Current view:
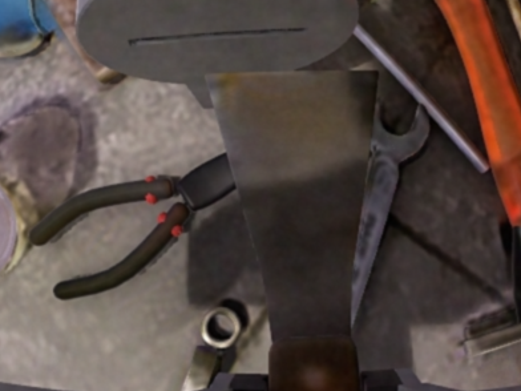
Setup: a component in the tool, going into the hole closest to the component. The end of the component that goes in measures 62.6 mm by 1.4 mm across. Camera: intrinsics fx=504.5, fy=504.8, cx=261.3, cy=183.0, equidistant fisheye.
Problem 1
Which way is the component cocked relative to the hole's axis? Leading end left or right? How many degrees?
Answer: Right, 2°

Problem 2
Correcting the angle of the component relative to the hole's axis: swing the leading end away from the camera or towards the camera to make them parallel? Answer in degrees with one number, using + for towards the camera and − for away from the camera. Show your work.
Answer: If it were straight, the component would be seen about 69° from end-on
It's seen about 53° from end-on
Its rear end leans 69 - 53 = 16° towards the camera, so its leading end points away from the camera
Answer: 16

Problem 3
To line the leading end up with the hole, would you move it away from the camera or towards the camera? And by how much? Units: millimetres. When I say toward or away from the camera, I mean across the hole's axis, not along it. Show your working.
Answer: Leading end at [292, 71], hole at [217, 35]
Gap along the axis ≈ 17.5 mm
Pushed straight in, it lands at [288, 27]
Its miss has a component of 2.1 px towards the camera
Scale that way ≈ 1.18 px/mm
Offset = 2.1 / 1.18 = 1.8 mm
Answer: Away, 1.8 mm

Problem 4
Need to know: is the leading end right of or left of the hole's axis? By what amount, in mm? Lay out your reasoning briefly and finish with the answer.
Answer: Leading end at [292, 71], hole at [217, 35]
Gap along the axis ≈ 17.5 mm
Pushed straight in, it lands at [288, 27]
Its miss has a component of 70.7 px right
Scale that way ≈ 2.71 px/mm
Offset = 70.7 / 2.71 = 26.1 mm
Answer: Right, 26.1 mm

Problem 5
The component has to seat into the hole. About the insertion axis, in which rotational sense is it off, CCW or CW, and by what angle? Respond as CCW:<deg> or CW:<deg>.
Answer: CCW:3

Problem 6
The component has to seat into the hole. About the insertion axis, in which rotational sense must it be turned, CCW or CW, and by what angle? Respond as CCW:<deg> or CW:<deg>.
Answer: CW:3

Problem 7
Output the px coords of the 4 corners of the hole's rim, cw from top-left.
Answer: [127, 39], [308, 28], [306, 34], [130, 46]

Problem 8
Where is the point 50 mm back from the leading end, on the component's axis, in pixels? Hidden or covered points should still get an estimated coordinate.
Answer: [303, 201]

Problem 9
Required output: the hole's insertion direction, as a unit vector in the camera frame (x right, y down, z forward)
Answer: [-0.08, -0.98, 0.16]

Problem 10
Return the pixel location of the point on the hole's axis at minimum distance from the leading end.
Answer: [220, 79]

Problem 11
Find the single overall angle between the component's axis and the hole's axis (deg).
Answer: 16°

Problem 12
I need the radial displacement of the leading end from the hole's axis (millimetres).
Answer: 26.2 mm
